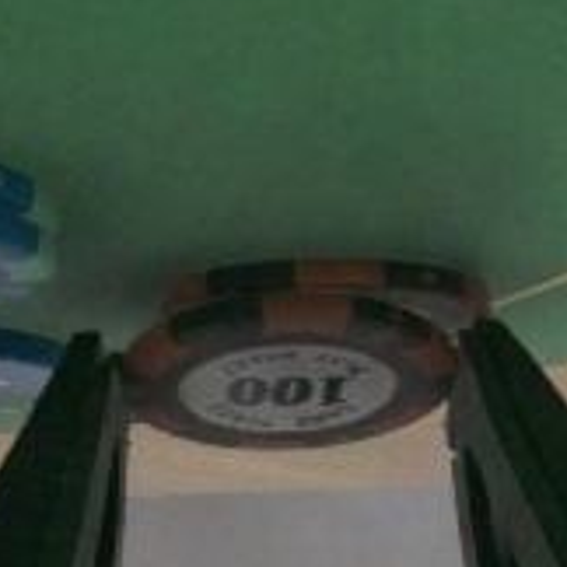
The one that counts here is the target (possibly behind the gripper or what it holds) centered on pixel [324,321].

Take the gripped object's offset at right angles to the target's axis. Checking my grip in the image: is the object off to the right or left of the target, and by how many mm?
Left, 4.7 mm

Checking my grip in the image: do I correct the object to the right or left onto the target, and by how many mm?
Right, 4.7 mm

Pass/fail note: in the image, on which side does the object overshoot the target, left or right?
Left

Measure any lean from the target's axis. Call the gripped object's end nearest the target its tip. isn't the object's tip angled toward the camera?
no

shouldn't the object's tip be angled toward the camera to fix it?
yes

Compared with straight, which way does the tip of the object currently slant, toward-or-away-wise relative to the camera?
Away from the camera

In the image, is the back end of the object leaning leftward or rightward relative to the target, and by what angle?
Rightward, 2°
